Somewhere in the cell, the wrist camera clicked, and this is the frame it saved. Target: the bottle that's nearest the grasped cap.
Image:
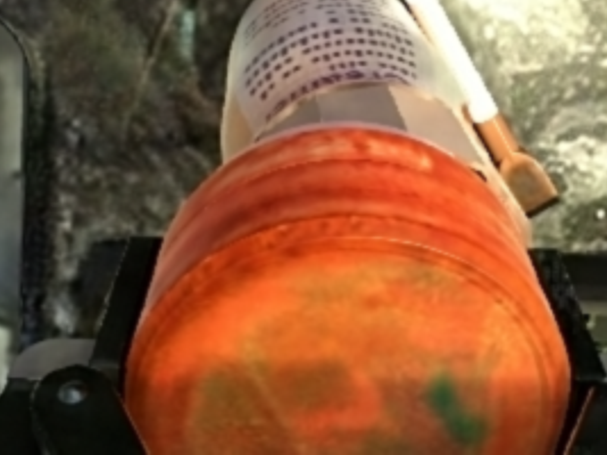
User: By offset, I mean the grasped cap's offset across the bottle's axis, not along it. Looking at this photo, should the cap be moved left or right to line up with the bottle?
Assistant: It should be moved right.

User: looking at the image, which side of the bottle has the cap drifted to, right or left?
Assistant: left

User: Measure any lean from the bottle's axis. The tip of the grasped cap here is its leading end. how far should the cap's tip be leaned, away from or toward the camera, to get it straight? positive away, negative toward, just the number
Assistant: +7°

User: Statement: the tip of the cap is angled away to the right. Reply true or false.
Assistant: true

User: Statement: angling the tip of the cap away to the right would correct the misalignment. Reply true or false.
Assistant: false

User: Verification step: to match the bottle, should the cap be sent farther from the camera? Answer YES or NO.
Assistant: YES

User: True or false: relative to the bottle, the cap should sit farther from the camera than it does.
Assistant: True
